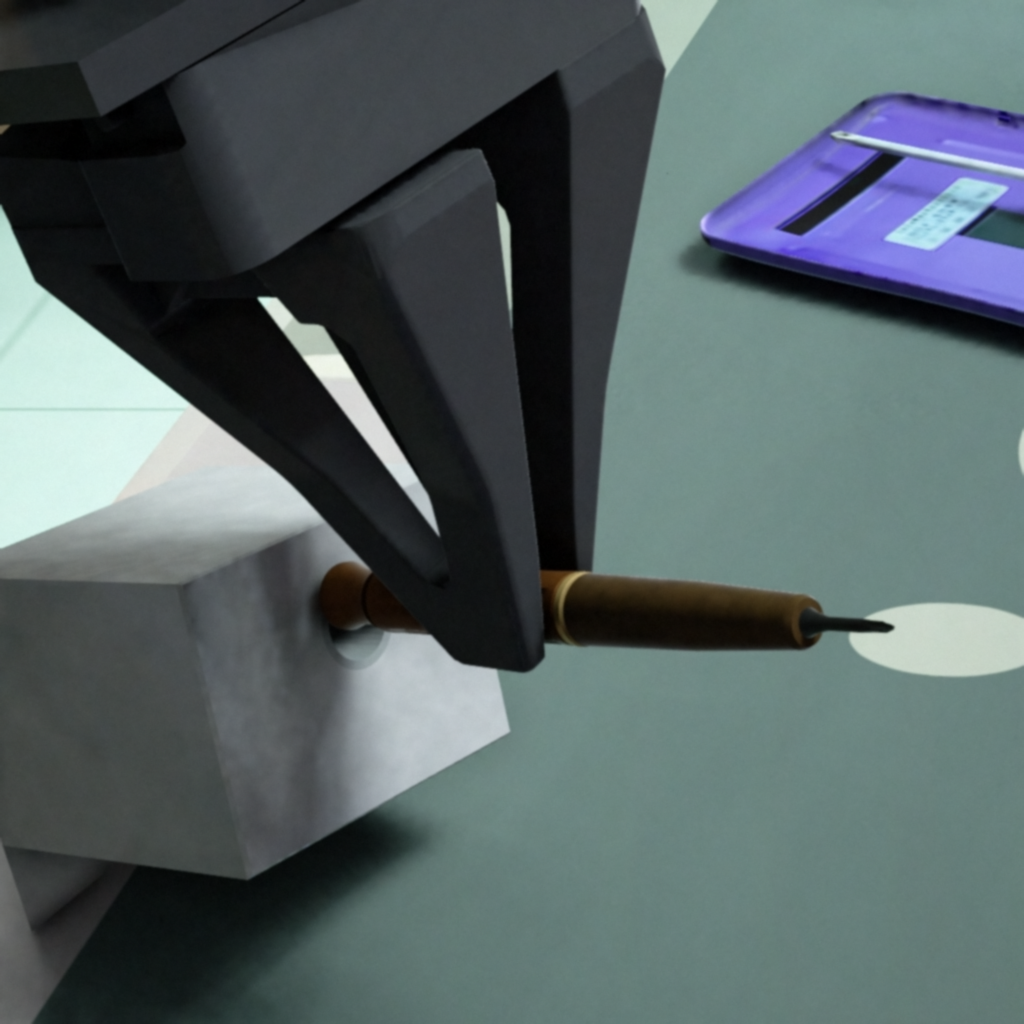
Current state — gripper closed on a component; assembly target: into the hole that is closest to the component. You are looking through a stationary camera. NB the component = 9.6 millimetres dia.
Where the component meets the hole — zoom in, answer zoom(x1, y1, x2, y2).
zoom(240, 490, 460, 710)
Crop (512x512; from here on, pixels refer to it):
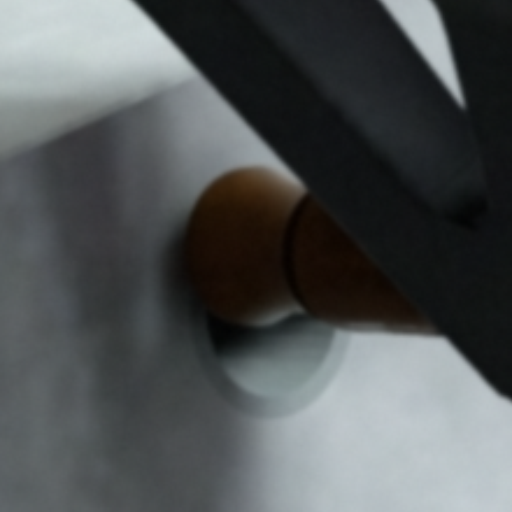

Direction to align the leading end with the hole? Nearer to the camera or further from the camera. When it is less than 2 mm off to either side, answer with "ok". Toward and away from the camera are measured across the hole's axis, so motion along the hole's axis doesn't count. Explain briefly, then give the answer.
Leading end at (241, 244), hole at (273, 303)
Gap along the axis ≈ 1.4 mm
Pushed straight in, it lands at (225, 244)
Its miss has a component of 50.6 px nearer to the camera
Scale that way ≈ 11.93 px/mm
Offset = 50.6 / 11.93 = 4.2 mm
So: Further

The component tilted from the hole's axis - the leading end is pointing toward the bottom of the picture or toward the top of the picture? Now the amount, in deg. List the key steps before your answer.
Leading end at (241, 244)
10 mm back along its center line: (349, 251)
If it were straight, that would be at (359, 249)
The difference has a component of 2.8 px toward the bottom of the picture
At about 17.01 px/mm, that's 2.8 / 17.01 = 0.2 mm
Its back end leans asin(0.2 / 10) = 1° that way, so its leading end points toward the top of the picture
So: Up, 1°

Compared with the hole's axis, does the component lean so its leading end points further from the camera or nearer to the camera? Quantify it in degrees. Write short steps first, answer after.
If it were straight, the component would be seen about 44° from end-on
It's seen about 39° from end-on
Its back end leans 44 - 39 = 5° nearer to the camera, so its leading end points further from the camera
So: Further, 5°
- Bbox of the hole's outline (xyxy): [206, 211, 338, 396]
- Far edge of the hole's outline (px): (339, 306)
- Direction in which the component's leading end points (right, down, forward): [-0.68, -0.01, 0.73]
